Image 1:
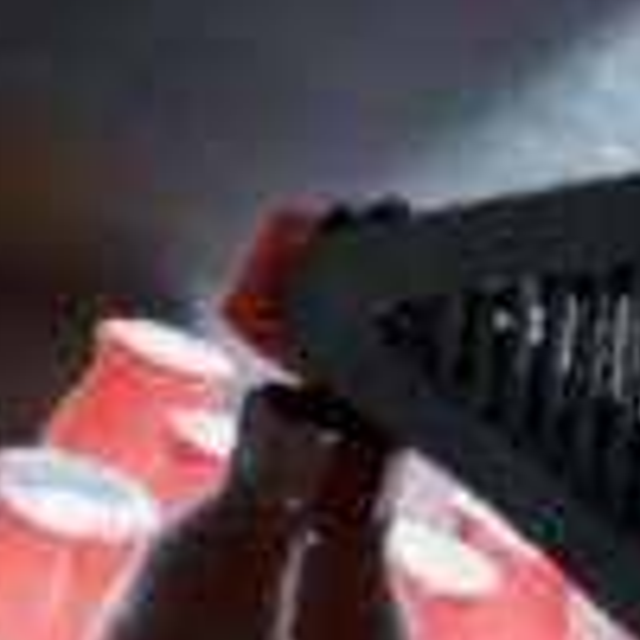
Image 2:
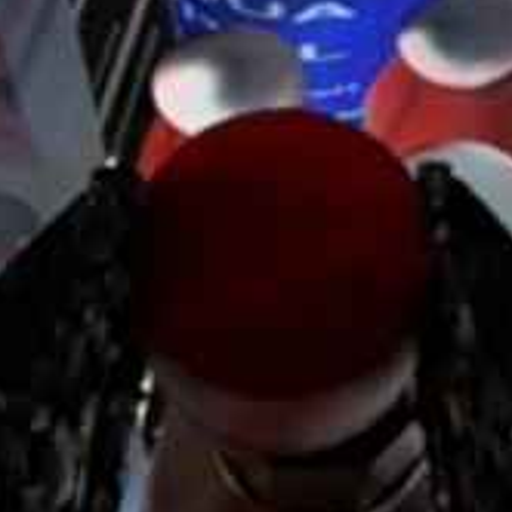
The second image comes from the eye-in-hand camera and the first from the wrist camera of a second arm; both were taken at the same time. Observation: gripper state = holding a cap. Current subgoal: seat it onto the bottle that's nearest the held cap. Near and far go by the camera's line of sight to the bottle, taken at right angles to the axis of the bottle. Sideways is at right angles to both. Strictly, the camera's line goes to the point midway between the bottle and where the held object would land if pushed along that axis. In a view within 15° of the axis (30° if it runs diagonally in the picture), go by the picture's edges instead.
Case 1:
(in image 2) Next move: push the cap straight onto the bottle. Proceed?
Not yet. Tilt the cap's top 10 deg away from the viewer, pivoting on its lower end. Shift the cap 3.9 mm to the right and 2.8 mm toward the viewer. Then guide it straight on.
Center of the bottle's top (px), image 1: [328, 415]
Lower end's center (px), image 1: [317, 358]
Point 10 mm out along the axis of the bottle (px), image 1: [346, 350]
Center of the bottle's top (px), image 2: [320, 358]
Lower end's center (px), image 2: [283, 297]
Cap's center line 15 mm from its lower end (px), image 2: [280, 241]
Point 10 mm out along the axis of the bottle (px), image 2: [320, 311]
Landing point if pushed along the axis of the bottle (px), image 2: [285, 335]
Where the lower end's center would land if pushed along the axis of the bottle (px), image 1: [303, 411]

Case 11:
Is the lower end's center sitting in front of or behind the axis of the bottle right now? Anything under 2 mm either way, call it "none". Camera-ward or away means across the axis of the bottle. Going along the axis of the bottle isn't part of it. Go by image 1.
In front
